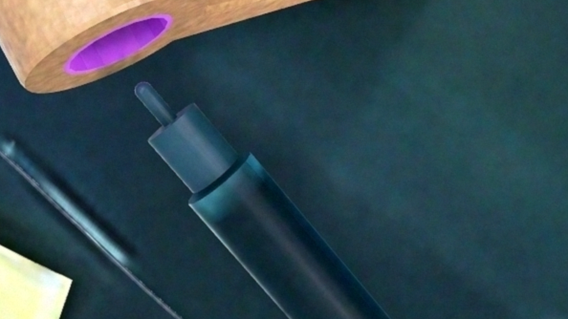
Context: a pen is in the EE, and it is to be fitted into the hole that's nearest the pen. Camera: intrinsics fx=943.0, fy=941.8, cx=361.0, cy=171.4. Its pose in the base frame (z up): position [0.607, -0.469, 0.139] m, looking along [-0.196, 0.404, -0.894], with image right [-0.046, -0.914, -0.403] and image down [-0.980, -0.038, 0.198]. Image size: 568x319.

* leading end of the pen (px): (137,83)
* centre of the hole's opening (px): (119,44)
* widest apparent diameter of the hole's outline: 109 px
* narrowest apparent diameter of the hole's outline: 28 px
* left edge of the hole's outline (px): (69,68)
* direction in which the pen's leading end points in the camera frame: [-0.61, -0.75, -0.26]
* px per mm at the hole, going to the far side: 2.4
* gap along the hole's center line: 4 mm
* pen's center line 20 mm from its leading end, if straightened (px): (223,241)
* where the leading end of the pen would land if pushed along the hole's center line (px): (119,49)
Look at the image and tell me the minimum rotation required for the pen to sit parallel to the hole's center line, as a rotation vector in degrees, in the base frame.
[-9, 17, -2]
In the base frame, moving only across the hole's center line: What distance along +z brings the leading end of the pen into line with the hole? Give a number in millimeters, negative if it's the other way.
2
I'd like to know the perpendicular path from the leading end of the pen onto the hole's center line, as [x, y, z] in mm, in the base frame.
[0.7, -1.2, 1.5]
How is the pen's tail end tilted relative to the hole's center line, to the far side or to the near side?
far side
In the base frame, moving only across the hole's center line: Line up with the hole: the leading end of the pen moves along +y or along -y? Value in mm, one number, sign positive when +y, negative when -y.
-1
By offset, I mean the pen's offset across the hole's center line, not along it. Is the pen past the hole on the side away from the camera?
Yes
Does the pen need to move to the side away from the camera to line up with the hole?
No
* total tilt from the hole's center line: 19°
